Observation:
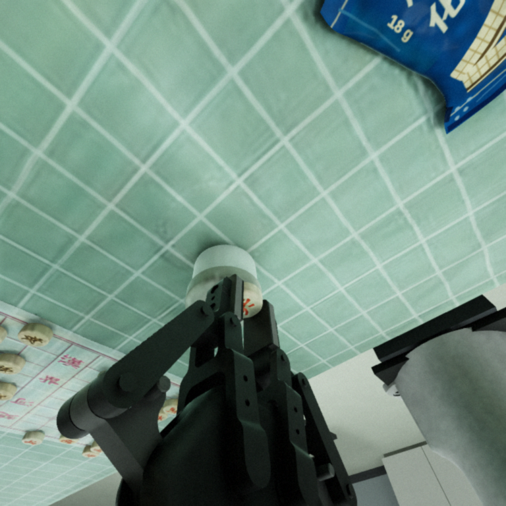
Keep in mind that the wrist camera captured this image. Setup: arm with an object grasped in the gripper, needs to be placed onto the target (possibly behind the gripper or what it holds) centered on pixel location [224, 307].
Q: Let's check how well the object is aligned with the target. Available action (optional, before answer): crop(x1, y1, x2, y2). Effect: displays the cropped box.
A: crop(80, 160, 320, 400)
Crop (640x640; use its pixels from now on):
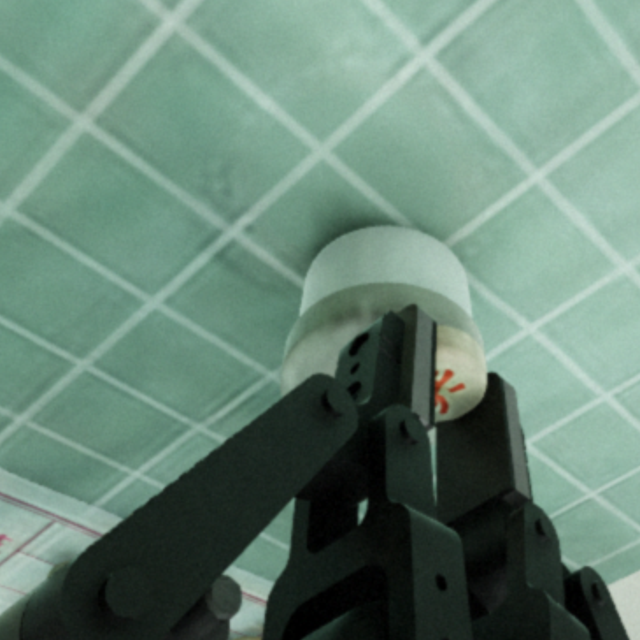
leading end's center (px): (436, 360)
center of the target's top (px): (385, 392)
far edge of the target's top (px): (388, 456)
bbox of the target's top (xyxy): [281, 315, 486, 456]
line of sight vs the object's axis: 42°
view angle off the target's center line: 48°
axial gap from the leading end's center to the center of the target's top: 1.7 mm
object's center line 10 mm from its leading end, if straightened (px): (438, 389)
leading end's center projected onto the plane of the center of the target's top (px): (436, 355)
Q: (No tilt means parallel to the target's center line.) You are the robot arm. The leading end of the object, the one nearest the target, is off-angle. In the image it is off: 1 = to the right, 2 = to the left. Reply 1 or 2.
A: 1
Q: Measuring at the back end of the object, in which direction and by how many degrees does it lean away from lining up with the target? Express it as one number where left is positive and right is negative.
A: +4°
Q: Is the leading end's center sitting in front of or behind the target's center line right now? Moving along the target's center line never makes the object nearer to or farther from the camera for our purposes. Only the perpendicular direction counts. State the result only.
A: in front
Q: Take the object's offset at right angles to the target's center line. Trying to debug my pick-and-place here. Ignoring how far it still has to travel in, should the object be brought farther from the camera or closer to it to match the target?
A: Farther
